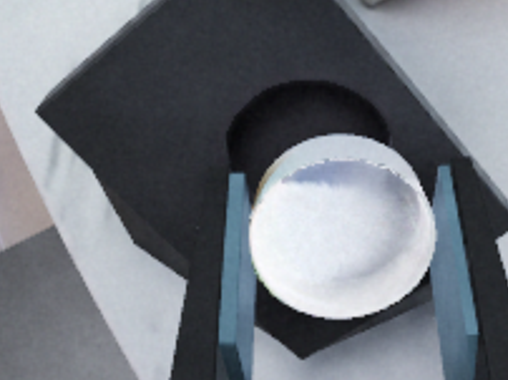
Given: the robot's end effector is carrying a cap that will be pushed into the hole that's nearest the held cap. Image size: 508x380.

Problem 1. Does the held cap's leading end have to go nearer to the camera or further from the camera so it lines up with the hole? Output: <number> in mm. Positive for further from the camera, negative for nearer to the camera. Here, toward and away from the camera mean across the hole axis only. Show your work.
Leading end at (339, 211), hole at (308, 158)
Gap along the axis ≈ 14.6 mm
Pushed straight in, it lands at (336, 178)
Its miss has a component of 22.5 px further from the camera
Scale that way ≈ 3.62 px/mm
Offset = 22.5 / 3.62 = 6.2 mm
So: -6.2
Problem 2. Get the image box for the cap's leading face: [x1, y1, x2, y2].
[253, 133, 423, 282]
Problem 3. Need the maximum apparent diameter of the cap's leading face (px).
170
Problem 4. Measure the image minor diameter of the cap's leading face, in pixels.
148
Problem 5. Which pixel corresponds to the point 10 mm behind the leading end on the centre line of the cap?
(341, 234)
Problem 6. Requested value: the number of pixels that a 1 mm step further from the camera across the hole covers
3.7
